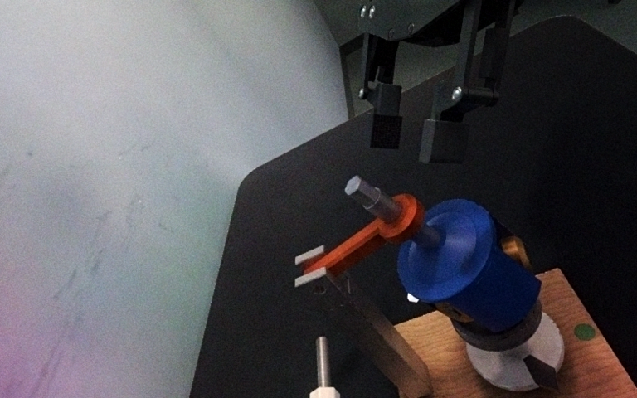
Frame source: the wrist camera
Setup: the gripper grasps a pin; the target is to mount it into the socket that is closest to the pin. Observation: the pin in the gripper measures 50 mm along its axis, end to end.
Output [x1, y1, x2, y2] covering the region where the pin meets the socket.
[260, 248, 410, 398]
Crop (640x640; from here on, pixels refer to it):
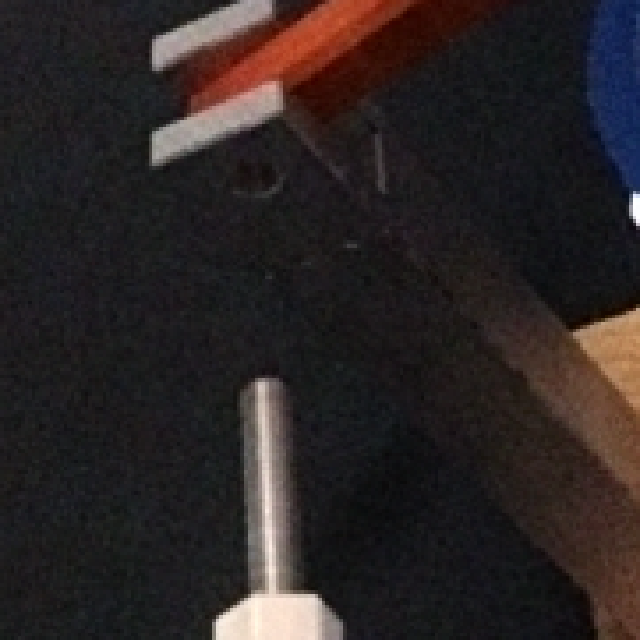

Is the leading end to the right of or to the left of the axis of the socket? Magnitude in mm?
Right, 0.4 mm

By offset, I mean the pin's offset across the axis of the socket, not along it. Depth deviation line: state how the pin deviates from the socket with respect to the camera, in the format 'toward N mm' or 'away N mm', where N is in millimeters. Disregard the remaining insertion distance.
away 7.5 mm

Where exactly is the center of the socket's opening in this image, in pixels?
(254, 179)

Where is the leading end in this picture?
(265, 386)

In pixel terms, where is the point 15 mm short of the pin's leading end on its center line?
(272, 504)

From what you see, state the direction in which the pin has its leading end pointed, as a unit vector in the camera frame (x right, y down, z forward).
[-0.04, -0.64, 0.76]

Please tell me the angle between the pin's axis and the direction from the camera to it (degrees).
59 degrees

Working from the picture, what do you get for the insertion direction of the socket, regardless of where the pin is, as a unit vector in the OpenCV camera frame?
[-0.03, -0.64, 0.77]

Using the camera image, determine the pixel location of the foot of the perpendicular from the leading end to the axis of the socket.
(261, 352)

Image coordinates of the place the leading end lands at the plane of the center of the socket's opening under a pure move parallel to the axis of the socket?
(258, 214)
